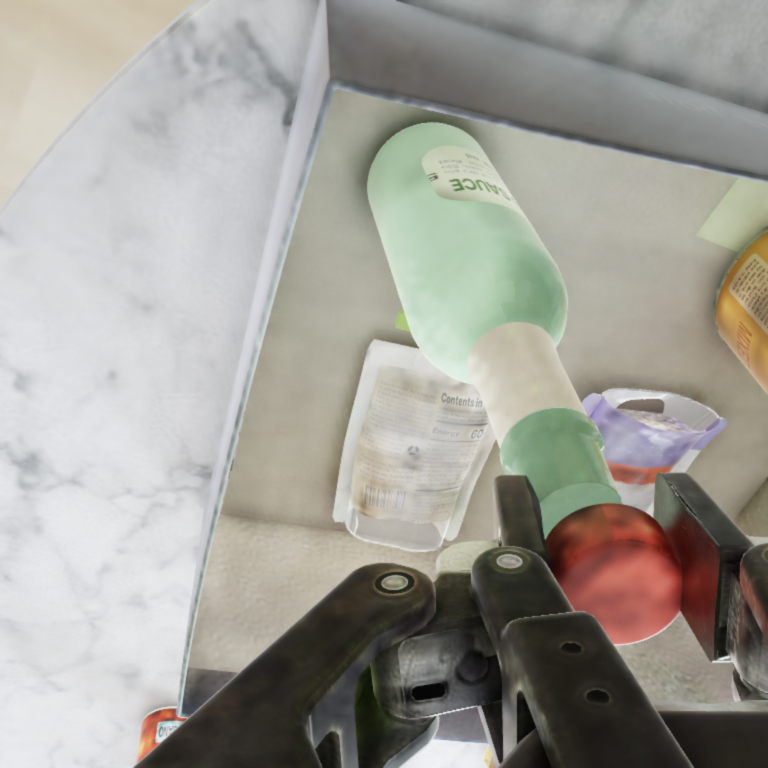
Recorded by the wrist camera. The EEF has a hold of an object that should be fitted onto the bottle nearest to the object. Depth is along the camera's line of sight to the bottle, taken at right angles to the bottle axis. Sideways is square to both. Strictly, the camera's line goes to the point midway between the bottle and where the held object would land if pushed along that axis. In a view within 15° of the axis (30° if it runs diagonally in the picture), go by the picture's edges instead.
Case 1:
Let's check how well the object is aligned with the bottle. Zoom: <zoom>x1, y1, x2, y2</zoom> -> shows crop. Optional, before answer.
<zoom>480, 430, 710, 660</zoom>
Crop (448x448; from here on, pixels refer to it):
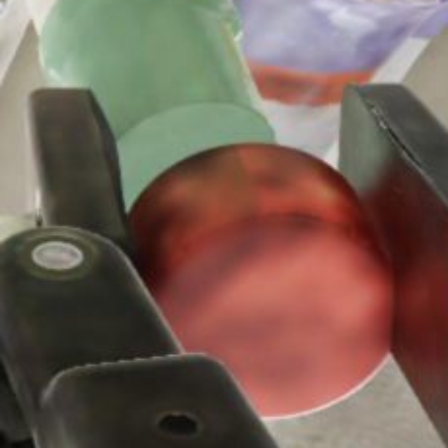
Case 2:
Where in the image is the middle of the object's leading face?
[242, 244]
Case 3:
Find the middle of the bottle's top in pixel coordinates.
[189, 167]
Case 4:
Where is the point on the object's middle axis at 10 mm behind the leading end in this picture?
[265, 302]
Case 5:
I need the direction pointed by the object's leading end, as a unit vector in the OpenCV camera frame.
[0.03, -0.39, 0.92]
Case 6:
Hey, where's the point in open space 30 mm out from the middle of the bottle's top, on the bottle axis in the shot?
[276, 394]
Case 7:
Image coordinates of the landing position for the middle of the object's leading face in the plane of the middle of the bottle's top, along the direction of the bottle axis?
[209, 161]
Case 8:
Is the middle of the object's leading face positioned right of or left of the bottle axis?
right
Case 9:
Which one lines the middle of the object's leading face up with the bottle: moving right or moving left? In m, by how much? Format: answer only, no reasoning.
left, 0.0023 m
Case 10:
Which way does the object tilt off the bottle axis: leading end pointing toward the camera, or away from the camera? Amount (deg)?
away, 16.3 deg
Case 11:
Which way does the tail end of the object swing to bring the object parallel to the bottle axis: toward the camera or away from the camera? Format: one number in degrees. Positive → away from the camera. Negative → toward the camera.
16.3
